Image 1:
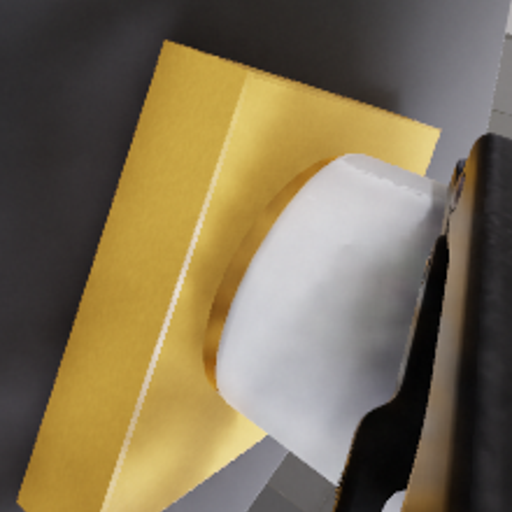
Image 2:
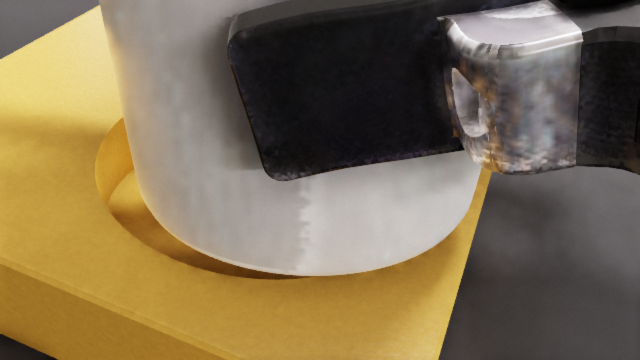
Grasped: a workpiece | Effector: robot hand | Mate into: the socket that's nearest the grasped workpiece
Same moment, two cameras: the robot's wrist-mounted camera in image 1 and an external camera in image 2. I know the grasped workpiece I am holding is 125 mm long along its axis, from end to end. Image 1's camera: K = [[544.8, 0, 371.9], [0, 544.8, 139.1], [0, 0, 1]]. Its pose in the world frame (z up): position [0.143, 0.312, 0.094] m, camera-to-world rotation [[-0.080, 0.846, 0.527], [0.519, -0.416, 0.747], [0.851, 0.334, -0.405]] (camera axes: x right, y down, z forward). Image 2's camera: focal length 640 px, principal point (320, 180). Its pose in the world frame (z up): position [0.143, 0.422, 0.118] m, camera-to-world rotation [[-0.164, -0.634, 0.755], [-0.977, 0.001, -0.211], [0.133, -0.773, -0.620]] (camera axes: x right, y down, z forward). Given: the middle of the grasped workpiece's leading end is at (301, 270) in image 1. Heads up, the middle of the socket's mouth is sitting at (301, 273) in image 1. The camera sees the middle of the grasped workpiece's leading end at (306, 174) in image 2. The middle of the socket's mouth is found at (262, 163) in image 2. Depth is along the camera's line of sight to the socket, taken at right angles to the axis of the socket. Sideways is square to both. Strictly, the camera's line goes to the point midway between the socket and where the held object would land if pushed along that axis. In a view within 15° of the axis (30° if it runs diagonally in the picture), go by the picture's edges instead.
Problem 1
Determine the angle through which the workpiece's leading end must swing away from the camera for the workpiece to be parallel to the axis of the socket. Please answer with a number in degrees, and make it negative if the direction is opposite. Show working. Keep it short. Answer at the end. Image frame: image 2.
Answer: If it were straight, the workpiece would be seen about 52° from end-on
It's seen about 57° from end-on
Its tail end leans 57 - 52 = 5° away from the camera, so its leading end points towards the camera
Answer: 5

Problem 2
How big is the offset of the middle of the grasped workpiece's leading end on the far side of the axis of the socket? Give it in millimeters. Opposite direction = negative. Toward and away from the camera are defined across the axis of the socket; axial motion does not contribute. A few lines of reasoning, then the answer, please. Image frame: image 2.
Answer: Image 2: leading end at (306, 174), socket at (262, 163)
Image 1: leading end at (301, 270), socket at (301, 273)
Let g be the gap along the axis, d the offset away from image 2's camera, and s the offset to the right in image 2
s ≈ 10.3 mm
In image 2 it looks -1.5 mm out along the axis: 0.79 g + 0.61 d - 0.03 s = -1.5
In image 1 it looks -0.9 mm across the axis (down is positive): 0.76 d + 0.66 s = -0.9
Solving: g = 6.3 mm, d = -10.1 mm
Answer: -10.1

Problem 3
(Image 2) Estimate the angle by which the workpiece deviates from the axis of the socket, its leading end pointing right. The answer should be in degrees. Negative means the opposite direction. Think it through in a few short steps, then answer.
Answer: Leading end at (306, 174)
10 mm back along its center line: (307, 134)
If it were straight, that would be at (312, 137)
The difference has a component of 4.6 px left
At about 4.73 px/mm, that's 4.6 / 4.73 = 1.0 mm
Its tail end leans asin(1.0 / 10) = 6° that way, so its leading end points right
Answer: 6
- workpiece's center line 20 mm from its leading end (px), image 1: (367, 305)
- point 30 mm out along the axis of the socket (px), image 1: (389, 322)
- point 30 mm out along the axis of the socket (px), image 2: (273, 49)
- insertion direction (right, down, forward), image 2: [-0.13, 0.77, 0.62]
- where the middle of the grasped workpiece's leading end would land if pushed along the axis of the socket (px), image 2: (303, 195)
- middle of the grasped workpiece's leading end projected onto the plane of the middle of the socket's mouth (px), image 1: (283, 260)
